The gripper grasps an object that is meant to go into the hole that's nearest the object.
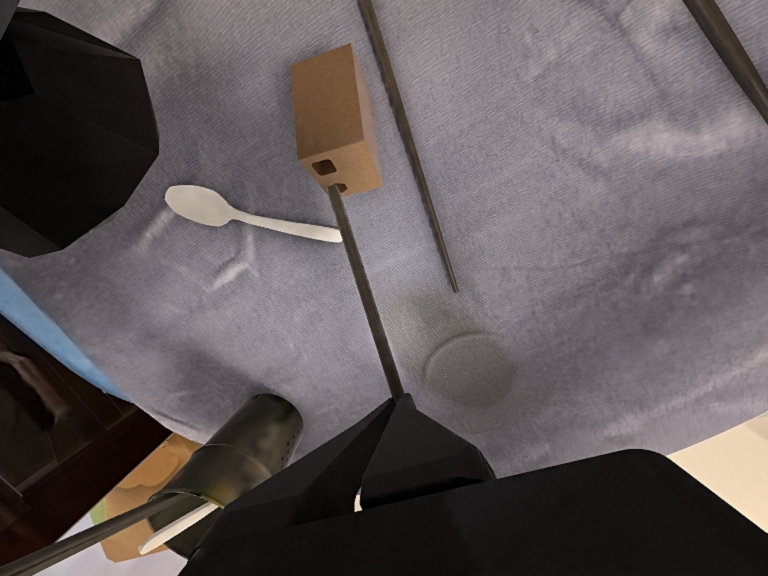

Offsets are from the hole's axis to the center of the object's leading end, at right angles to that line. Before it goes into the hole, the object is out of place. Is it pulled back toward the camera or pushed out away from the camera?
Pushed out
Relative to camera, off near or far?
Far
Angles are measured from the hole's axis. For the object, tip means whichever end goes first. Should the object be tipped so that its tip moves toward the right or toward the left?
Its tip should move toward the right.
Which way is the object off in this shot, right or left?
It's off to the right.
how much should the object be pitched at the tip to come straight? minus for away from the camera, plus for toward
+2°
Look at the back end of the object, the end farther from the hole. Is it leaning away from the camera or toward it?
Toward it
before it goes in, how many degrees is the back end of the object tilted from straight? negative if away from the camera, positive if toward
+2°
